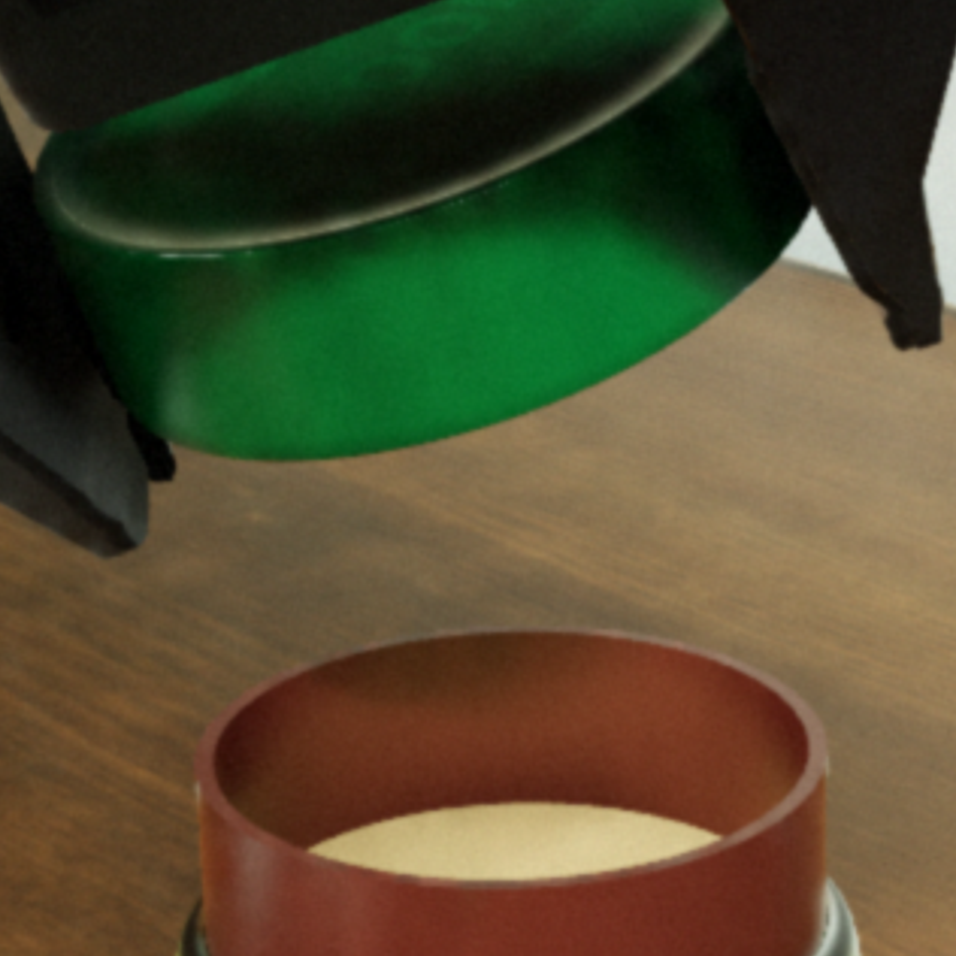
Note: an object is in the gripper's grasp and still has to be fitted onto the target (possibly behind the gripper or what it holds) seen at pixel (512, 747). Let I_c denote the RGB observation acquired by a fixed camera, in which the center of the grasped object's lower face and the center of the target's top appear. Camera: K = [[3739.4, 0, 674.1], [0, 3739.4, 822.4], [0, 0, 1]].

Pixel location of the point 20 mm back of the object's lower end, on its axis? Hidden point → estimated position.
[393, 59]

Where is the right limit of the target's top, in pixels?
[829, 737]

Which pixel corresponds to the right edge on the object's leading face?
[821, 154]

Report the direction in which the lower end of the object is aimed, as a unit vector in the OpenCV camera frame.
[0.28, 0.79, 0.55]

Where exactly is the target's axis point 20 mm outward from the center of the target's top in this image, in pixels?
[506, 547]

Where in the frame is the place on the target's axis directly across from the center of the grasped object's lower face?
[498, 280]

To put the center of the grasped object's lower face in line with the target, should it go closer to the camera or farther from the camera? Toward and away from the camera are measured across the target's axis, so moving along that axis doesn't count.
closer

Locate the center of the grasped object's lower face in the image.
[465, 259]

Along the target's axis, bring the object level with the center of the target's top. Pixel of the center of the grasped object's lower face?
[480, 719]

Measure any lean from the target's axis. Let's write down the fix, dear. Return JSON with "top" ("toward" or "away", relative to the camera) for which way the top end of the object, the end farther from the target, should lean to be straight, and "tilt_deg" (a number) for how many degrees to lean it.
{"top": "away", "tilt_deg": 8}

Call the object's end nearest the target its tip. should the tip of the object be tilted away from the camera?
no

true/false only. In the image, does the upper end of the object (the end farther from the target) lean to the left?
true

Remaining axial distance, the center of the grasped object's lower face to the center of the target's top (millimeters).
45 mm

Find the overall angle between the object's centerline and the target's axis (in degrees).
18°
